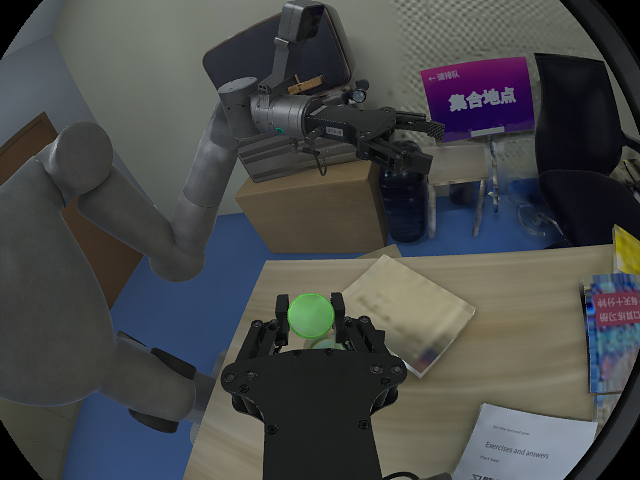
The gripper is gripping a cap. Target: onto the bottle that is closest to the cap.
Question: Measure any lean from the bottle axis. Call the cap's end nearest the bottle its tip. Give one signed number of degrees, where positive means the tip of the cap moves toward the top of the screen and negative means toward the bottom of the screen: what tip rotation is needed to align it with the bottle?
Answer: -21
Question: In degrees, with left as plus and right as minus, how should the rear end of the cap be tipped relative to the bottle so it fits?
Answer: +20°
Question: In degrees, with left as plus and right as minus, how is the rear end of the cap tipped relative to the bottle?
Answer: -20°
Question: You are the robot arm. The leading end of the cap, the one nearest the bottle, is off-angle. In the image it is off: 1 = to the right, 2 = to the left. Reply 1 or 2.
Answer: 2
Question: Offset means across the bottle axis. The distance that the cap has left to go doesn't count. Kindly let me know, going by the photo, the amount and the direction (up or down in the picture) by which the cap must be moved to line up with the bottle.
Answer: Down, 15 mm
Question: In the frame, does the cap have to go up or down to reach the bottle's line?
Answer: It has to go down in the frame.
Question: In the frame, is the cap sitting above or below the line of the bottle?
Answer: Above
